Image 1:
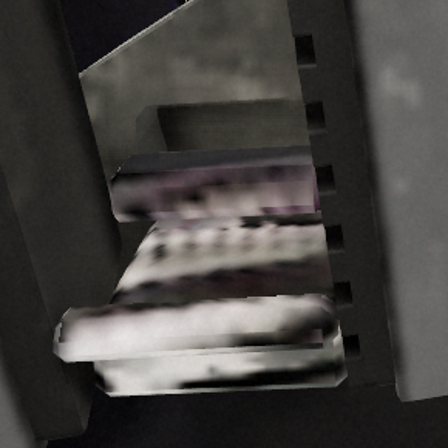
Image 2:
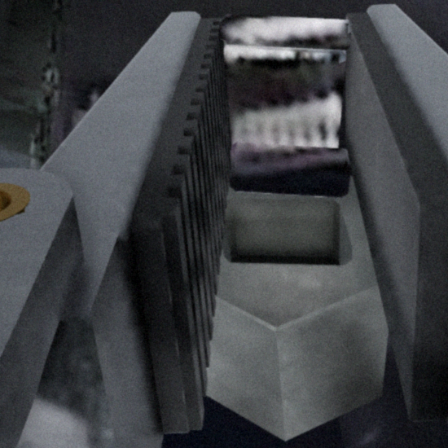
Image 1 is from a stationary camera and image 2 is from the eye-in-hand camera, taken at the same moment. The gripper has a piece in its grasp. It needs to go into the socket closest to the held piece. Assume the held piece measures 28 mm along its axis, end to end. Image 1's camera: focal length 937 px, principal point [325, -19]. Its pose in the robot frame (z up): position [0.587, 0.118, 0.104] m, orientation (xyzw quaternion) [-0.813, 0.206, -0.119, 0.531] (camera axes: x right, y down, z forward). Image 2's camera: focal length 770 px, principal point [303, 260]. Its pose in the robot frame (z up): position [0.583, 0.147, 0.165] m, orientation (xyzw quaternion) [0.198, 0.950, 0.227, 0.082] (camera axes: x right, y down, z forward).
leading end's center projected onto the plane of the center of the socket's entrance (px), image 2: [289, 230]
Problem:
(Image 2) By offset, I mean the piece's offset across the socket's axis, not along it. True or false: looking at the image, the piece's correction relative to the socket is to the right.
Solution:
False
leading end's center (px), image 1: [237, 207]
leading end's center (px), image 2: [286, 177]
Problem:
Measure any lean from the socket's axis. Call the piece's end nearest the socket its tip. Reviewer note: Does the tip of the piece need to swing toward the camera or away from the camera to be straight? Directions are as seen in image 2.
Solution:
The tip needs to swing 2.0° away from the camera.
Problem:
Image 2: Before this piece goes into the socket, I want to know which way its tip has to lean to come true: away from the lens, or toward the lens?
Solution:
Away from the lens
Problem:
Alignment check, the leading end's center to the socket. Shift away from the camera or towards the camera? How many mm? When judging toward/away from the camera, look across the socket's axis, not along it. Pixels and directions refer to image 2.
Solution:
away, 0.1 mm
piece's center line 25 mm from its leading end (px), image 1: [194, 340]
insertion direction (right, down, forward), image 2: [0.02, 0.66, 0.75]
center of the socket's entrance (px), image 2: [285, 230]
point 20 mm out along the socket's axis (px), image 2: [279, 138]
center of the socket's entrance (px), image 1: [250, 172]
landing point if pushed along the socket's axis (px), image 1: [244, 172]
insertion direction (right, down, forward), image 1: [-0.04, -0.06, 1.00]
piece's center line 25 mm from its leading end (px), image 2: [290, 35]
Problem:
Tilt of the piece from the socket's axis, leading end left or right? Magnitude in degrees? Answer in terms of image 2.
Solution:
left, 3.6°
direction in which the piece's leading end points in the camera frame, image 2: [-0.04, 0.69, 0.72]
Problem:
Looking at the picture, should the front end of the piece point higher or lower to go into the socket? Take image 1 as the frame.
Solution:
lower
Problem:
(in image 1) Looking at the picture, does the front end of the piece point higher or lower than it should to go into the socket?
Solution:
higher
